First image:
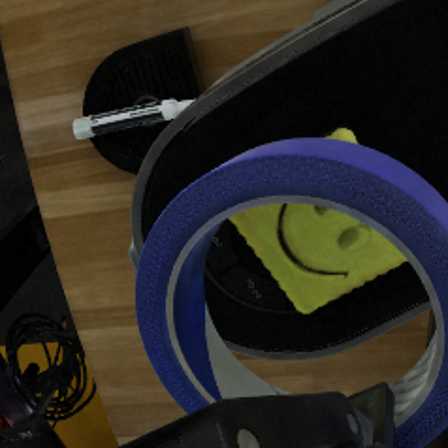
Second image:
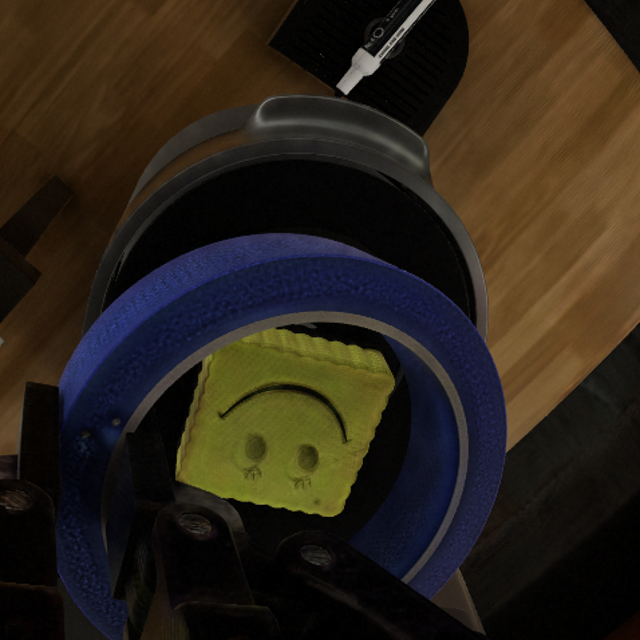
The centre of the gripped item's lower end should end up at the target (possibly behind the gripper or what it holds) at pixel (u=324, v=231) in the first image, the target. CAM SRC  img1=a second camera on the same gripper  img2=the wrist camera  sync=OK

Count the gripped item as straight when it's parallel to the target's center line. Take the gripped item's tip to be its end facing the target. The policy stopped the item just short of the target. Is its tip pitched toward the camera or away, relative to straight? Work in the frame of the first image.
Its tip is pitched away from the camera.
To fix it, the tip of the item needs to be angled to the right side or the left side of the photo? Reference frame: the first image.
It needs to be angled to the left side.
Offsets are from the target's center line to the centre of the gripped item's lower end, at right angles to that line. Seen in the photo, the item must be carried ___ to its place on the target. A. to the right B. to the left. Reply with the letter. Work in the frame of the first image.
A
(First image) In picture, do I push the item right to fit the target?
Yes
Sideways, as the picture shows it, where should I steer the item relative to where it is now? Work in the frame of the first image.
Further right
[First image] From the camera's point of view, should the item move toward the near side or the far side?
Toward the near side.
